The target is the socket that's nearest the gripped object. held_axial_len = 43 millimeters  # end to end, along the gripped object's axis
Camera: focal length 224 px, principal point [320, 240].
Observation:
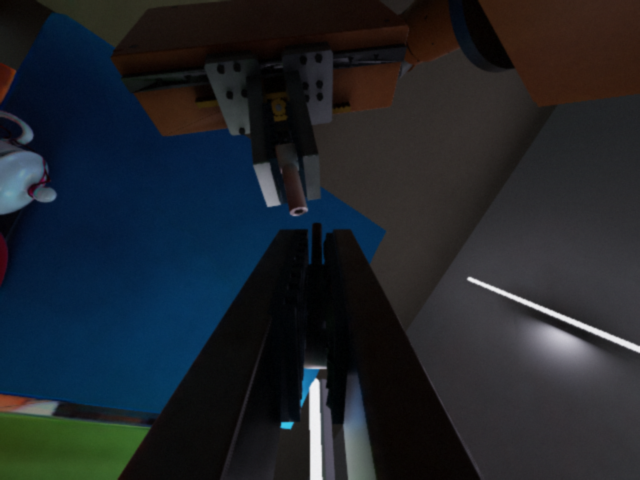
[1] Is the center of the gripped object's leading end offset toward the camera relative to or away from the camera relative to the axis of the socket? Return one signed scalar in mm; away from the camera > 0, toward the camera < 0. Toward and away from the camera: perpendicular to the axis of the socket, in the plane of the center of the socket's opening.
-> 0
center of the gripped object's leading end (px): [317, 223]

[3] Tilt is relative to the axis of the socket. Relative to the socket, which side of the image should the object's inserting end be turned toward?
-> Left
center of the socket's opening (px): [298, 211]
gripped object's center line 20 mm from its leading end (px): [316, 282]
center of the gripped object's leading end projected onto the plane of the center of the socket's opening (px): [313, 208]
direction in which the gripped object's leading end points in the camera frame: [0.00, -0.93, 0.37]
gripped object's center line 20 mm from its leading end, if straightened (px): [328, 282]

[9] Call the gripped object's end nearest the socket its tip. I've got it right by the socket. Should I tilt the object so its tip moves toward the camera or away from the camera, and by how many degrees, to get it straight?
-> Tip toward the camera, 2.0°

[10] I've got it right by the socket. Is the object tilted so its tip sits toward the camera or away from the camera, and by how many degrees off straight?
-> Tip away from the camera, 2.0°
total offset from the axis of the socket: 5 mm
